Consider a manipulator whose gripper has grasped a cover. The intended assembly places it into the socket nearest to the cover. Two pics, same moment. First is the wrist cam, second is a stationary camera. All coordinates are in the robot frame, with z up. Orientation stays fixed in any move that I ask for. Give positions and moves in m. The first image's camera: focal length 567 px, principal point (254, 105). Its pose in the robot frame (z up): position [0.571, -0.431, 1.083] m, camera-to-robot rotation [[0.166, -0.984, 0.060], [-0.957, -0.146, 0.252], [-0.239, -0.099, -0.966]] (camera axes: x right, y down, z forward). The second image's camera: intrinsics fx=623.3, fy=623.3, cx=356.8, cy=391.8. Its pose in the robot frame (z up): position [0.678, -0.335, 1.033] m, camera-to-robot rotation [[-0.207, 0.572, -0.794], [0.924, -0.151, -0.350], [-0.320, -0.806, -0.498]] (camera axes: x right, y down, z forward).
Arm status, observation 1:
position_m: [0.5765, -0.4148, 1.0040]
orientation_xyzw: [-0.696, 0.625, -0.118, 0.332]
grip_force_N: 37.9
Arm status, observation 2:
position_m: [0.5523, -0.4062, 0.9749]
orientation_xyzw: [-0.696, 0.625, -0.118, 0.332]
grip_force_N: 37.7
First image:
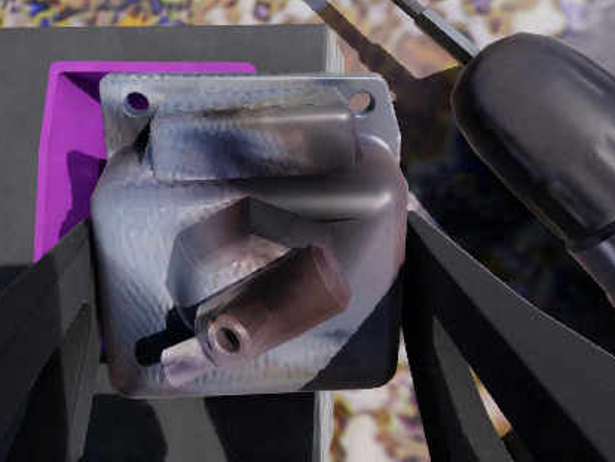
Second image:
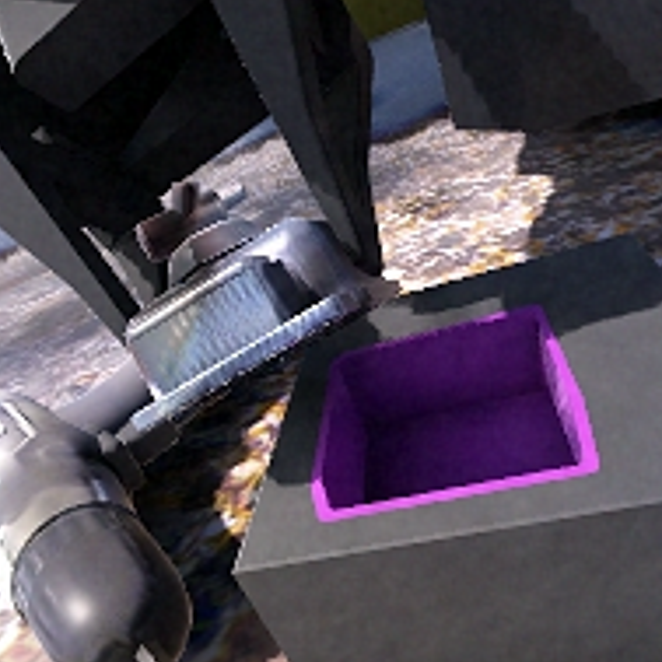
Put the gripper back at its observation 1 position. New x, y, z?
[0.5765, -0.4148, 1.0040]

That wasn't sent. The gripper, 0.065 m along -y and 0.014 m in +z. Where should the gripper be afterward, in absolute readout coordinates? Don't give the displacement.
[0.5523, -0.4712, 0.9889]

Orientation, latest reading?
[-0.696, 0.625, -0.118, 0.332]
